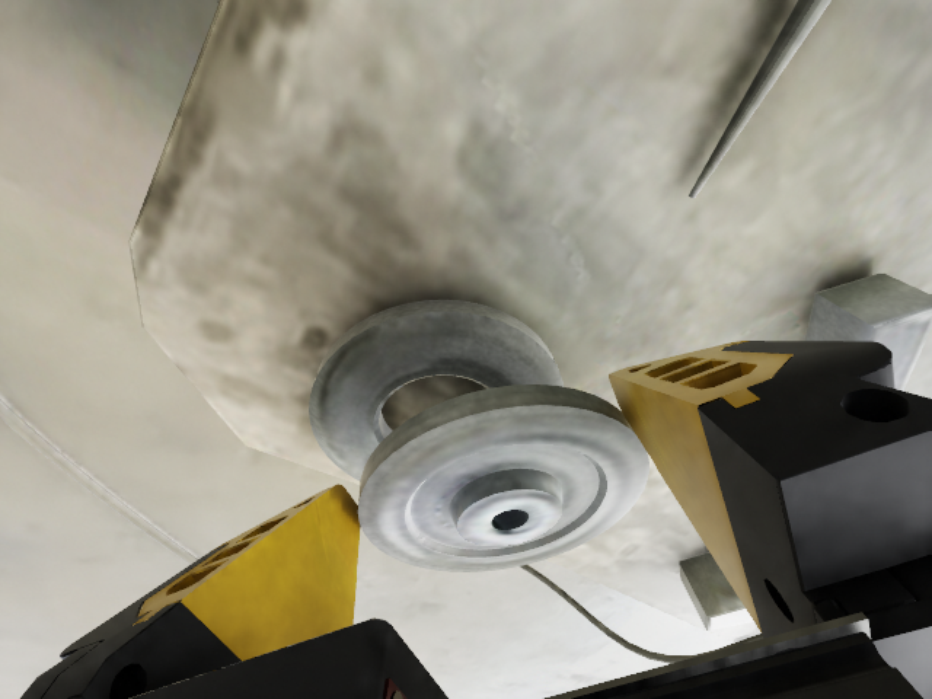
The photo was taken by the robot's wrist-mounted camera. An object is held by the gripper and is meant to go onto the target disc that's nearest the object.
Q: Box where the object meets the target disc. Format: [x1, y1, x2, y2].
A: [200, 139, 760, 699]
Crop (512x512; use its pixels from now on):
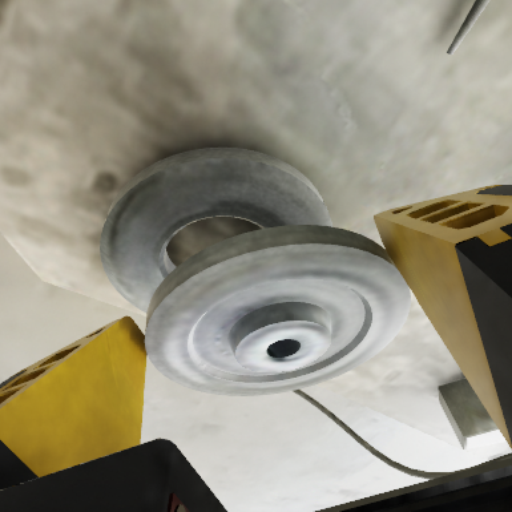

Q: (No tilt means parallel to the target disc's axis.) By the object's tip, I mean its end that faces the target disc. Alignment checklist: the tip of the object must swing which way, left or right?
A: right

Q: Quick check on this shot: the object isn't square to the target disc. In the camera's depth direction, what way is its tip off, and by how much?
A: Toward the camera, 3.4°

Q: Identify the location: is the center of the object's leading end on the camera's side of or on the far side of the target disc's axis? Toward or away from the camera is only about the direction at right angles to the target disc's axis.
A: far side

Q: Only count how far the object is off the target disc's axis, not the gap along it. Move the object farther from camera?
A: No
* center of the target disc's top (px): x=220, y=263
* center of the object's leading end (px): x=276, y=316
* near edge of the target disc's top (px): x=204, y=171
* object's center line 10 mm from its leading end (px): x=281, y=340
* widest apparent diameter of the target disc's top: 222 px
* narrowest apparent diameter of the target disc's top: 157 px
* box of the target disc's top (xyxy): [107, 170, 328, 328]
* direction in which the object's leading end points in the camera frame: [-0.13, -0.62, 0.77]
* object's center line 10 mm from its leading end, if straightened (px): x=280, y=340
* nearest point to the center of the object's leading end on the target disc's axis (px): x=223, y=312
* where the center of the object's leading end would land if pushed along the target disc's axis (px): x=267, y=268
